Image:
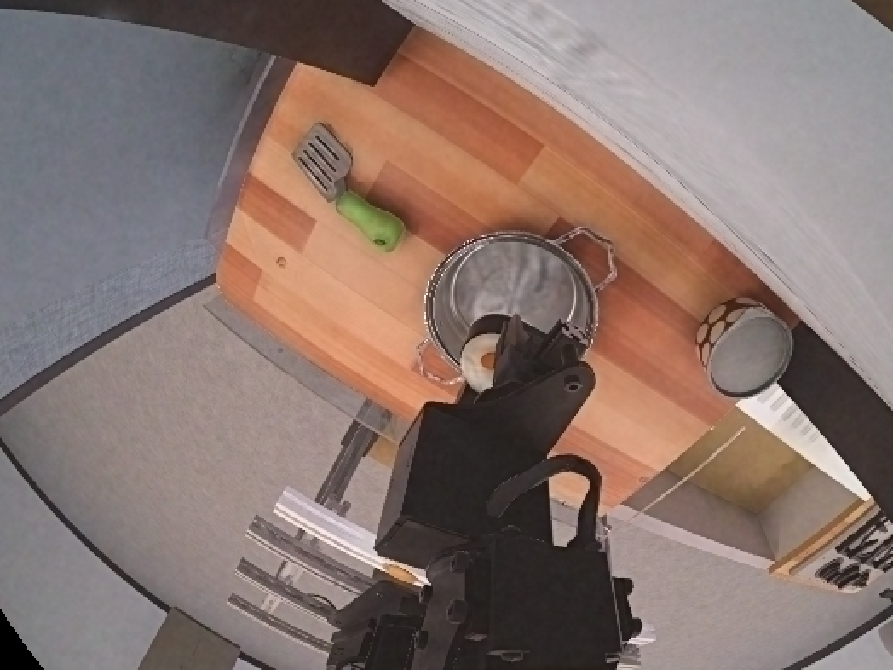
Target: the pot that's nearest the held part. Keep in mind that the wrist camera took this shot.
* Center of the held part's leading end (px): (504, 341)
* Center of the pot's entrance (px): (509, 318)
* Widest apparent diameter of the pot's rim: 171 px
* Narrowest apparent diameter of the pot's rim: 152 px
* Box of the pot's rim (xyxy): [425, 234, 595, 387]
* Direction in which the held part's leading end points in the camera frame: [0.07, -0.39, 0.92]
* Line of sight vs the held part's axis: 31°
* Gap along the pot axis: 26.4 mm
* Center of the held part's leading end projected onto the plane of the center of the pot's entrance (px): (508, 318)
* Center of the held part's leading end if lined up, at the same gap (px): (506, 341)
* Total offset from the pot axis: 0.7 mm
